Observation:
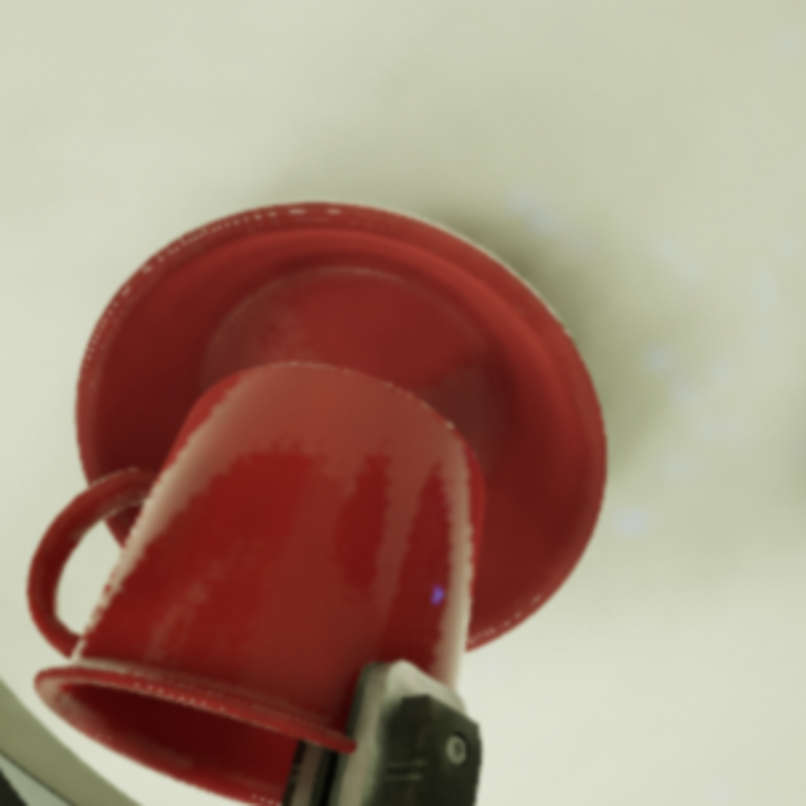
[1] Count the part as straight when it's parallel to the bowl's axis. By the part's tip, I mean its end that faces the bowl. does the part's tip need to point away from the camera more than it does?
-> yes

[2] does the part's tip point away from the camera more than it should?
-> no

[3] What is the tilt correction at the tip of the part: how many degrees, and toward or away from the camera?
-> 20° away from the camera

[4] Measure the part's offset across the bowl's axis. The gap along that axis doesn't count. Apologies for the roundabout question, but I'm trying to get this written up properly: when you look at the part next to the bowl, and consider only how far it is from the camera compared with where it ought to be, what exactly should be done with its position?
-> Move it farther from the camera

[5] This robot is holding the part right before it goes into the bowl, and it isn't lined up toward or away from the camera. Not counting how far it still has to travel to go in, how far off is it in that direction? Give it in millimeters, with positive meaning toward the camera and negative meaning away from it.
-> +16.4 mm

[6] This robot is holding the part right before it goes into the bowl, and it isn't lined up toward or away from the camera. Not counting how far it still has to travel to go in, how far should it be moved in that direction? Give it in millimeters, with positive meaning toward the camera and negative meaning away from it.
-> -16.4 mm
